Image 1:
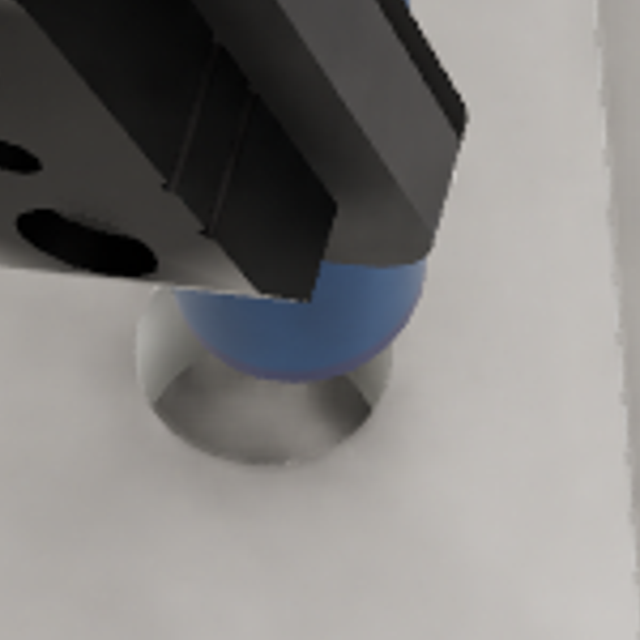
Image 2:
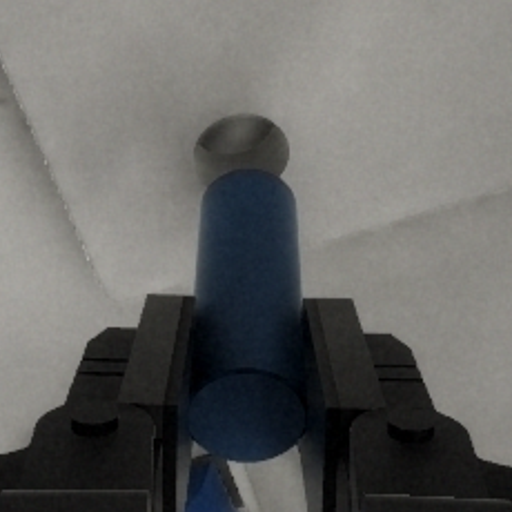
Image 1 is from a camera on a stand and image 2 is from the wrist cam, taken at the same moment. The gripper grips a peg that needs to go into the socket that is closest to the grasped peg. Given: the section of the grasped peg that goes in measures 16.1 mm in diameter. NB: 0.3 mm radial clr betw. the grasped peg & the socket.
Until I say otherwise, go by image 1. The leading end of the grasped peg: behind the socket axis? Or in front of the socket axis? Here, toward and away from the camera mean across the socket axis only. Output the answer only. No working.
In front
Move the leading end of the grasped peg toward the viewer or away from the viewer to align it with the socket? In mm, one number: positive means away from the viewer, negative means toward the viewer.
0.9
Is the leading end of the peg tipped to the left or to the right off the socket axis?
Right
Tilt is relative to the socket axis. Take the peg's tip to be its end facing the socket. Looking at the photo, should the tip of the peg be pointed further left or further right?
It should be pointed further left.
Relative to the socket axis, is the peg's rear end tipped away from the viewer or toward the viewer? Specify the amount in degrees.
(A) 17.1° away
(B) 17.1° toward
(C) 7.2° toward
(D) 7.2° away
C
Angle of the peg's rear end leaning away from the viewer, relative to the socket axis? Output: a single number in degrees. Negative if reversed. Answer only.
-7.2
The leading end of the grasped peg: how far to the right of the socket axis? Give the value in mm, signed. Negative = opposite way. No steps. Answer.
2.1
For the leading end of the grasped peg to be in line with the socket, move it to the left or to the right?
Left
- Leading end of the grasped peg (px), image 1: [298, 266]
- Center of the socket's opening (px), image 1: [263, 350]
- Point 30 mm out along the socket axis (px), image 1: [267, 87]
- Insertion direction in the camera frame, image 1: [-0.04, 0.43, 0.90]
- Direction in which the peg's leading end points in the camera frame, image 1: [0.06, 0.32, 0.95]
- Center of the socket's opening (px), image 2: [241, 156]
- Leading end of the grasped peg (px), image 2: [248, 208]
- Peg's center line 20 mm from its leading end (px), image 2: [248, 278]
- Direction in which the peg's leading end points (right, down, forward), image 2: [0.01, -0.47, 0.88]
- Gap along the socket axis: 12.4 mm
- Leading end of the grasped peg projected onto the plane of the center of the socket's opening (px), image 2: [238, 167]
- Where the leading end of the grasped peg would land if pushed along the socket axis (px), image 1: [295, 364]
